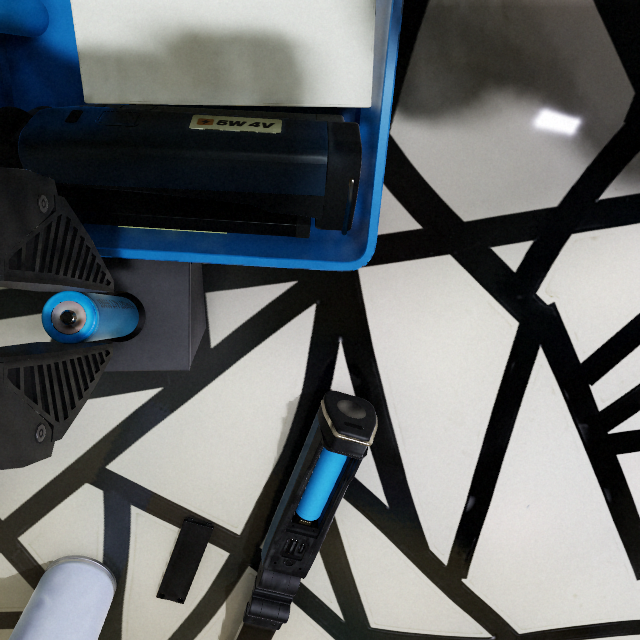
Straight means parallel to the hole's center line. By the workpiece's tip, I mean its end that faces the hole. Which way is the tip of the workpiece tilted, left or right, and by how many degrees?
Right, 6 degrees
